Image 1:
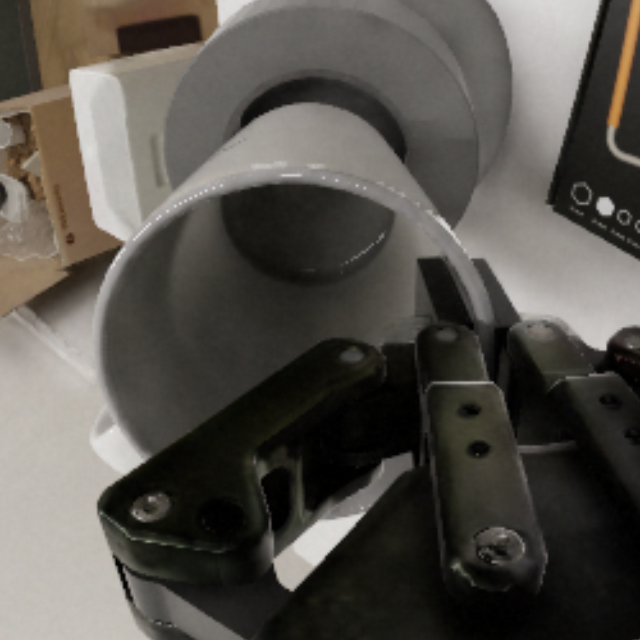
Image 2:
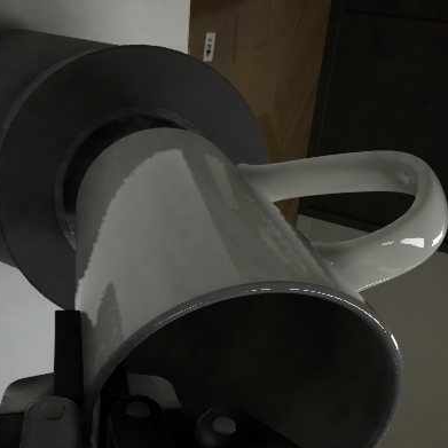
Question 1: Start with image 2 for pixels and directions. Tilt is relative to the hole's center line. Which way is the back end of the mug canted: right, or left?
It's canted left.
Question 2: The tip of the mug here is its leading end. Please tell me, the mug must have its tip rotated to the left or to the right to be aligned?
To the left.
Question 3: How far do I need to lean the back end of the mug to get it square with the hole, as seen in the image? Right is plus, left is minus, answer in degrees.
6°
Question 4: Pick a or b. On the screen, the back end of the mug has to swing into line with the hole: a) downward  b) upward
b
